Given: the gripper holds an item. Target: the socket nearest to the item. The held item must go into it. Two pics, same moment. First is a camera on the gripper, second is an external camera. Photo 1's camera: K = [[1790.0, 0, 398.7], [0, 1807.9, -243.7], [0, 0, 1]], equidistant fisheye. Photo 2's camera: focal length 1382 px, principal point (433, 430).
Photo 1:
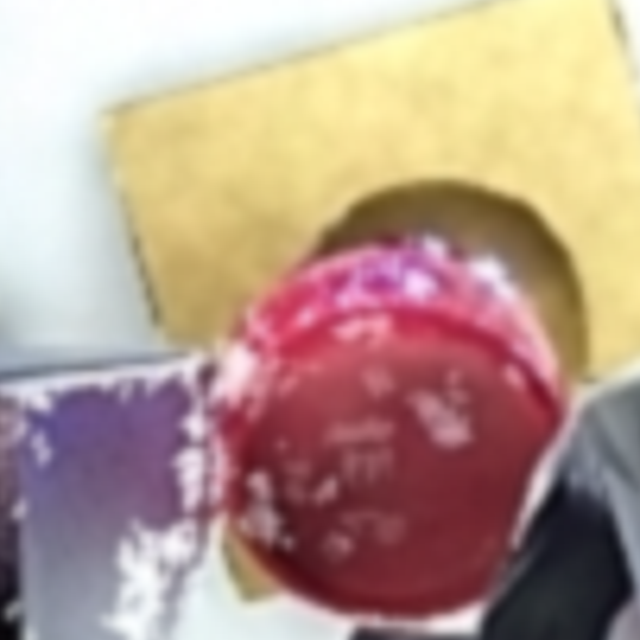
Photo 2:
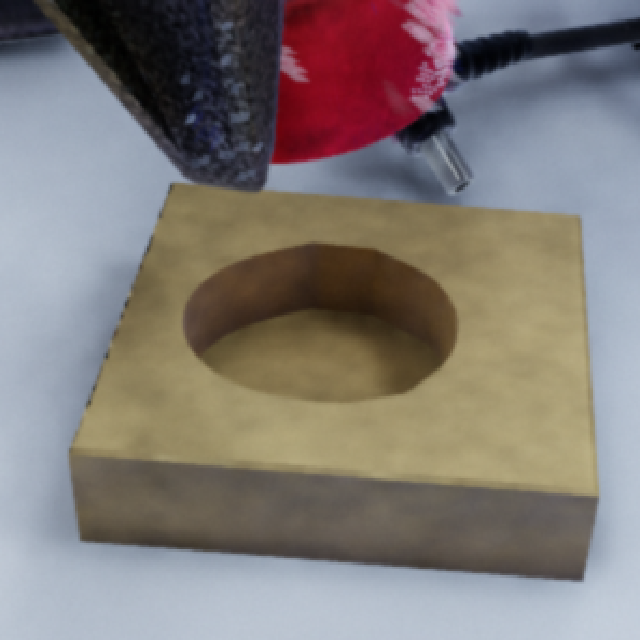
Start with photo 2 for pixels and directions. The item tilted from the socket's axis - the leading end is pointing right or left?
Right
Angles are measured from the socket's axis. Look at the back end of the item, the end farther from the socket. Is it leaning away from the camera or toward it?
Toward it
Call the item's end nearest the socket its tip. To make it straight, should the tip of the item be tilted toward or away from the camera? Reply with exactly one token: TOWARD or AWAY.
TOWARD
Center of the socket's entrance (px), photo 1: (435, 332)
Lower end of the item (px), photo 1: (388, 389)
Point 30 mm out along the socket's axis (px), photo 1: (396, 383)
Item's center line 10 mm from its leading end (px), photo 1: (388, 430)
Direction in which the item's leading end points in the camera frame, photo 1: [0.00, -0.04, 1.00]
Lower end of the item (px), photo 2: (328, 91)
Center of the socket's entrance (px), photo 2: (325, 318)
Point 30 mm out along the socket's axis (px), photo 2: (328, 106)
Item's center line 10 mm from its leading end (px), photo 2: (309, 12)
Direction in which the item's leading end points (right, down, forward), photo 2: [0.16, 0.71, 0.69]
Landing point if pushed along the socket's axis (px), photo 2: (324, 315)
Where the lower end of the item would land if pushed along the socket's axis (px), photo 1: (431, 334)
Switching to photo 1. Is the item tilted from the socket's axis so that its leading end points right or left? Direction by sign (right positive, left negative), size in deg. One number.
-8
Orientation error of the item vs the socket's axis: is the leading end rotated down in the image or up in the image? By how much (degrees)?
11° up
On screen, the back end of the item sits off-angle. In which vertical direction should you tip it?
Up
